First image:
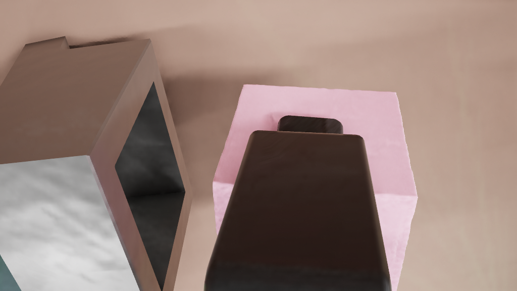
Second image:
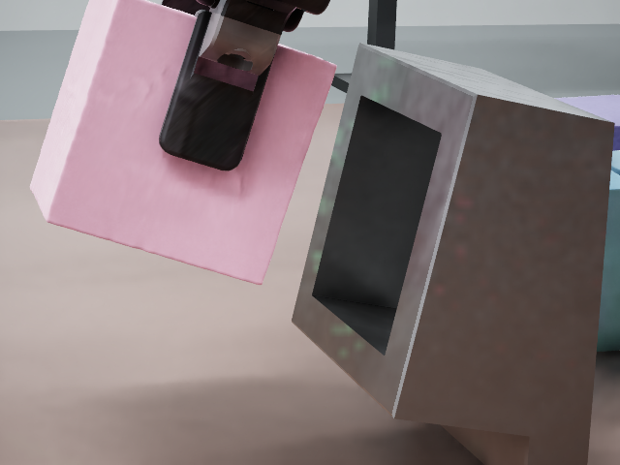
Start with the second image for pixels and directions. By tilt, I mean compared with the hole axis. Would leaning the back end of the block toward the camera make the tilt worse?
No
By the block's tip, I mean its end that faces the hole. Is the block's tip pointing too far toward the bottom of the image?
Yes
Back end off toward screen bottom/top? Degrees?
Toward screen top, 7°
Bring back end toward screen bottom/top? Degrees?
Toward screen bottom, 7°
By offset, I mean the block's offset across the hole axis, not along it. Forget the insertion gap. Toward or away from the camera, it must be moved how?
Away from the camera
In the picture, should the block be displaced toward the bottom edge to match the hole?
Yes
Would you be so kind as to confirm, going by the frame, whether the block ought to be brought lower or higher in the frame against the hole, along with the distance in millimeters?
Lower, 12 mm
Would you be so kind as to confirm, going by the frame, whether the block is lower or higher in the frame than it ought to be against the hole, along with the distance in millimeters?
Higher, 12 mm
